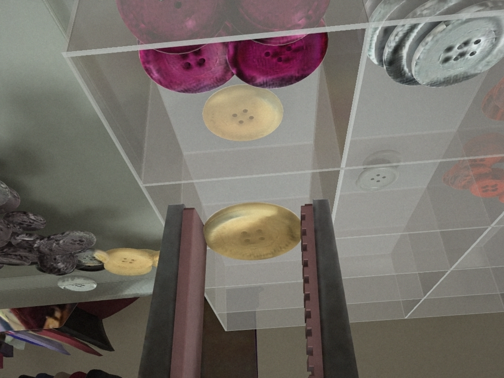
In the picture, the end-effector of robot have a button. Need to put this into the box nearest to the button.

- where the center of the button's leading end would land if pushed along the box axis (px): (251, 204)
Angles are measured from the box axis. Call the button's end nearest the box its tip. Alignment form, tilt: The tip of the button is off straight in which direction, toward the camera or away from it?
The tip is off straight by 6° away from the camera.
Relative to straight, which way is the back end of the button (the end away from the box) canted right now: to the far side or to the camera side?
Camera side
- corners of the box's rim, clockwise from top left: (143, 186), (340, 169), (327, 238), (180, 250)
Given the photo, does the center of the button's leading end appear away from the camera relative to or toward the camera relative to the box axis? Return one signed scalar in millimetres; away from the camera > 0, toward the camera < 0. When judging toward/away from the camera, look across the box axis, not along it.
-7.6
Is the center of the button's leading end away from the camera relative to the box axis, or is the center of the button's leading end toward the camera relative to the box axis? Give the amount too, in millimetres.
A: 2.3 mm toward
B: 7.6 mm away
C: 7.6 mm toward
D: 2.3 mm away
C
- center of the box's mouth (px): (248, 216)
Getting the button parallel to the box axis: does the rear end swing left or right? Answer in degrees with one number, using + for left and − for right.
-1
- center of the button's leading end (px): (252, 228)
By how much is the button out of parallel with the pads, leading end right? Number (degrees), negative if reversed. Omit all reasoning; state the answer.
-3
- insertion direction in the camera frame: [-0.05, -0.86, 0.51]
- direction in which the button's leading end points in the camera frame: [-0.03, -0.80, 0.60]
